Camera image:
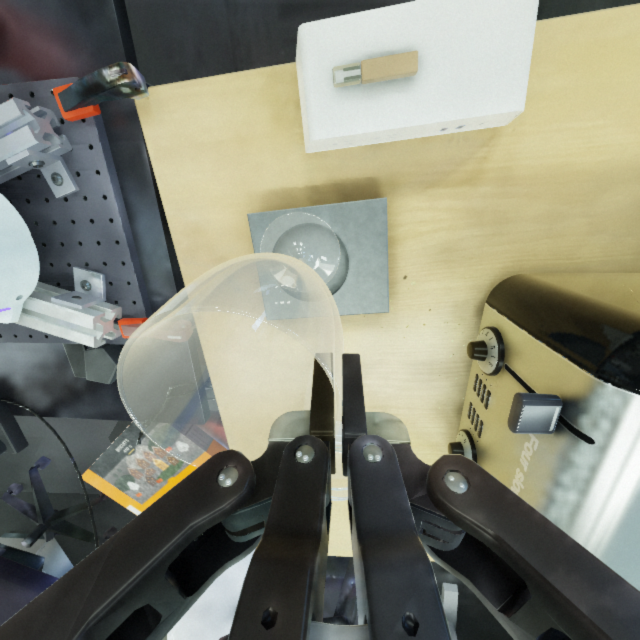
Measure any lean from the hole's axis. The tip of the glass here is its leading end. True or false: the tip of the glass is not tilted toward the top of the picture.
False
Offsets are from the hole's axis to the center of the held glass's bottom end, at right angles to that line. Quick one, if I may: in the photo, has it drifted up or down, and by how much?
Up, 12.4 mm
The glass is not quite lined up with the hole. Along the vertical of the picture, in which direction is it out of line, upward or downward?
Upward
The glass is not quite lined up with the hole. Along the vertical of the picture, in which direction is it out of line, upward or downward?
Upward
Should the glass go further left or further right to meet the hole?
right
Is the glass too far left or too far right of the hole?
left
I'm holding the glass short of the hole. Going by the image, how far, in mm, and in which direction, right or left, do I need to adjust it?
7.5 mm, right
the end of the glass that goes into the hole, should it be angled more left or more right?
right
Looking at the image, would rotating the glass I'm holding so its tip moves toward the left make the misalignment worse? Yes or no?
Yes
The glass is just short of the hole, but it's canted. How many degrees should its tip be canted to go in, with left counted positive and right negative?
-2°
